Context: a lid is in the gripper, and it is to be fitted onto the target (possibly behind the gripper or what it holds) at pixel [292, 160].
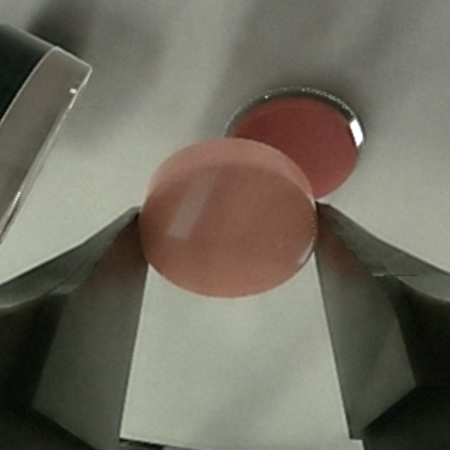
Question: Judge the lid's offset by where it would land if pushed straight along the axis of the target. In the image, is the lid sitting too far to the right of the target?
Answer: No
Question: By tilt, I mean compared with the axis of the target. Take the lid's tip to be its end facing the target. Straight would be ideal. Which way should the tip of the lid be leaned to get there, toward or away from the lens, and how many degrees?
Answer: Toward the lens, 8°
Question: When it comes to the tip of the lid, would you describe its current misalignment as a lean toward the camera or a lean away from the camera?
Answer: Away
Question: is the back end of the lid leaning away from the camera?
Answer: no
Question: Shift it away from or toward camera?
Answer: Away
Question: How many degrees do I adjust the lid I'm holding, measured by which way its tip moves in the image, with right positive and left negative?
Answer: 3°
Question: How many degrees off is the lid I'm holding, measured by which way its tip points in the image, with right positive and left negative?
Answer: -3°
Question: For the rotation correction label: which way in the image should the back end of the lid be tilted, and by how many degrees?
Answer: Left, 3°
